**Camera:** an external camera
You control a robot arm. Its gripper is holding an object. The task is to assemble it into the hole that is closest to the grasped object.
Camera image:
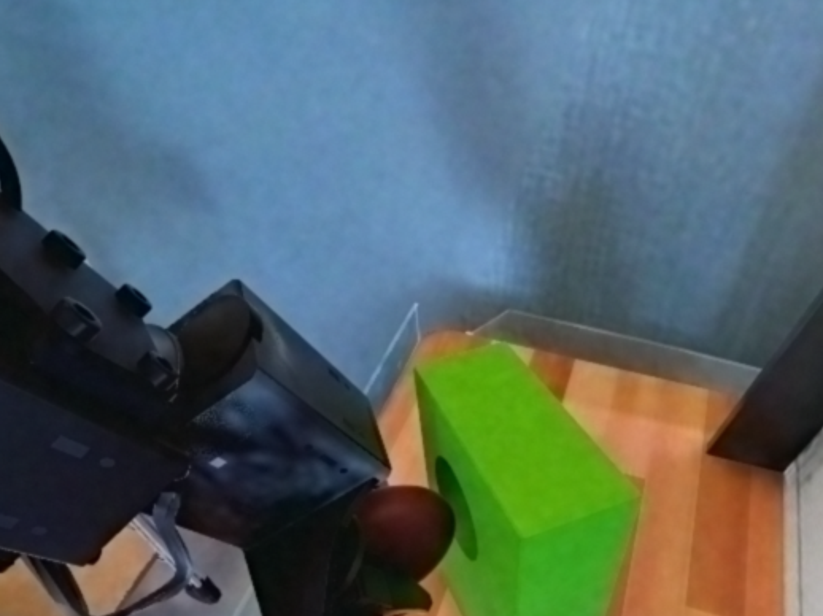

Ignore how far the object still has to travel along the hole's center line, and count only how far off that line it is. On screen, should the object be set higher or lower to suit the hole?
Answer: lower

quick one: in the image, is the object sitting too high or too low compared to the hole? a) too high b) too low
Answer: a

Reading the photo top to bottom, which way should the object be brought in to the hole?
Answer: Toward the bottom

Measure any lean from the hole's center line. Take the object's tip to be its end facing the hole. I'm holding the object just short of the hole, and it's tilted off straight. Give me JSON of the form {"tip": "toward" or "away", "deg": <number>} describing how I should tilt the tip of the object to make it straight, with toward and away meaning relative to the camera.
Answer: {"tip": "away", "deg": 16}

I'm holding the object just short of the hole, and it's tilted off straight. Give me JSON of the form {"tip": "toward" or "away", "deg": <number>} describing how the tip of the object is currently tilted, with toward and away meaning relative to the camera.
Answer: {"tip": "toward", "deg": 16}

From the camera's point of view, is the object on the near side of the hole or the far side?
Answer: The near side.

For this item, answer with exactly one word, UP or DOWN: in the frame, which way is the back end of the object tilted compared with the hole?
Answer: DOWN

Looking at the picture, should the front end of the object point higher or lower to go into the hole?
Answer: lower
